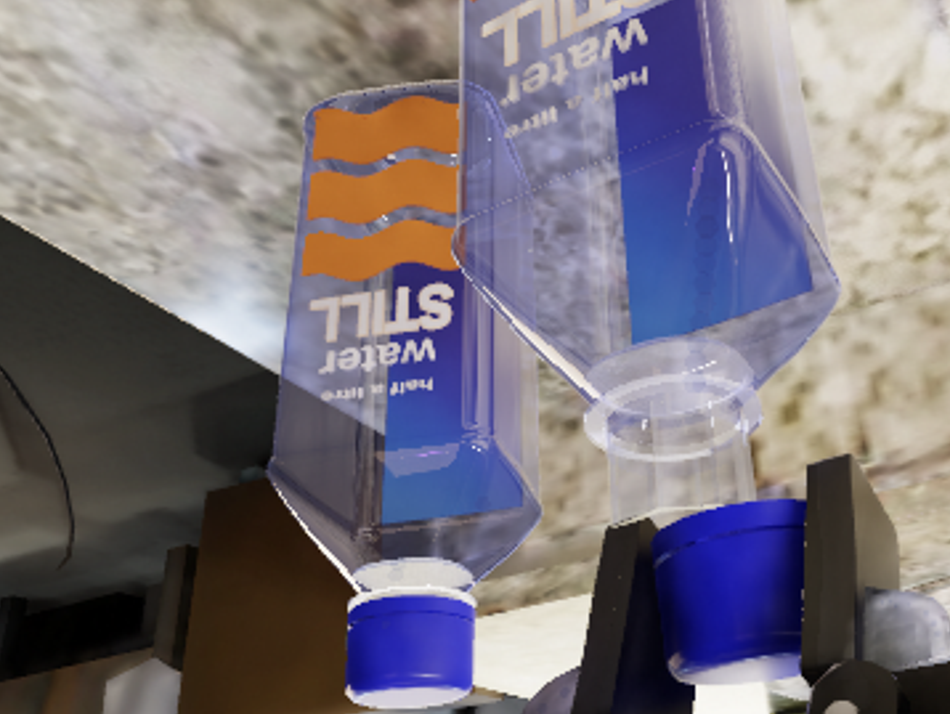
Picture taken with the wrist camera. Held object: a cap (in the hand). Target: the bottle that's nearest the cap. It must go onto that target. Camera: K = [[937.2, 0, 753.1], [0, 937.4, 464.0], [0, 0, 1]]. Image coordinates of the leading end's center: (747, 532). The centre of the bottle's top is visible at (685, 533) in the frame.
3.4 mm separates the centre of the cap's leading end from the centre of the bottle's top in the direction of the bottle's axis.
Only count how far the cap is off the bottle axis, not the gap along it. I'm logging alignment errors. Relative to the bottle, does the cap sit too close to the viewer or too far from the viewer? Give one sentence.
It sits too close to the viewer.
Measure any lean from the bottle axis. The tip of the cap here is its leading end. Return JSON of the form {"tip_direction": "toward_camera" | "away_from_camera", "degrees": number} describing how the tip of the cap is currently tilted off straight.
{"tip_direction": "toward_camera", "degrees": 3}
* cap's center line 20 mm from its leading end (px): (765, 654)
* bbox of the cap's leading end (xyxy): [651, 499, 843, 561]
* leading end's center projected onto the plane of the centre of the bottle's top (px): (745, 513)
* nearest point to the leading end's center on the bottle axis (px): (686, 551)
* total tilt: 3 deg
